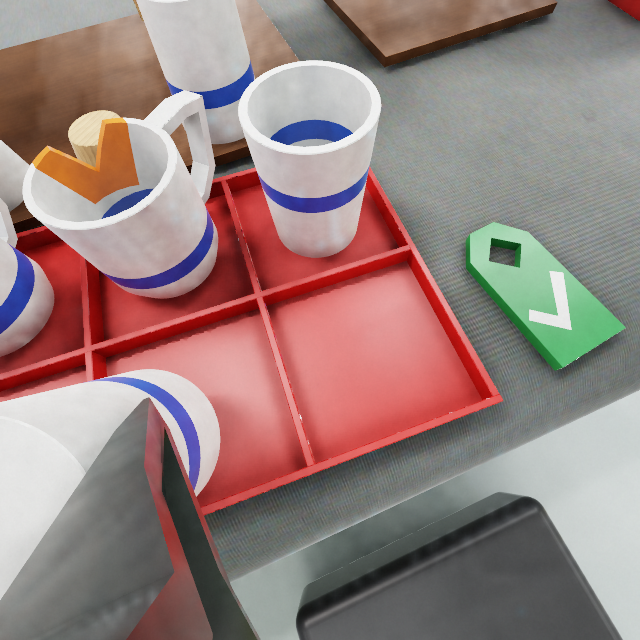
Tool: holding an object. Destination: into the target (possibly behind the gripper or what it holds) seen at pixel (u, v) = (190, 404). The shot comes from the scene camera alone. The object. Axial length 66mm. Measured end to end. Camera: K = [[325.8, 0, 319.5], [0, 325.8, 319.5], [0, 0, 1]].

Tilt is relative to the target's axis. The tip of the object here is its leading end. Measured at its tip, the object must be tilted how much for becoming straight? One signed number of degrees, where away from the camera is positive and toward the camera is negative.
-11°
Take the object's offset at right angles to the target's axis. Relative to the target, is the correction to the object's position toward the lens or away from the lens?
Toward the lens
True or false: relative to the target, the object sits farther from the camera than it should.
True
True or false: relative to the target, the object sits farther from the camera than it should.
True
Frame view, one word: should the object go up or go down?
up
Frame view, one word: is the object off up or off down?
down
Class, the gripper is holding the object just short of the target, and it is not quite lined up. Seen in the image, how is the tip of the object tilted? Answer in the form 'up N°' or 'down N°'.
up 16°
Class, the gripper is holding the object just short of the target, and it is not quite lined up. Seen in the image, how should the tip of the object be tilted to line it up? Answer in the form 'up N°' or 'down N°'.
down 16°
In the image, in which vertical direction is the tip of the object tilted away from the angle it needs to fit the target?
Up
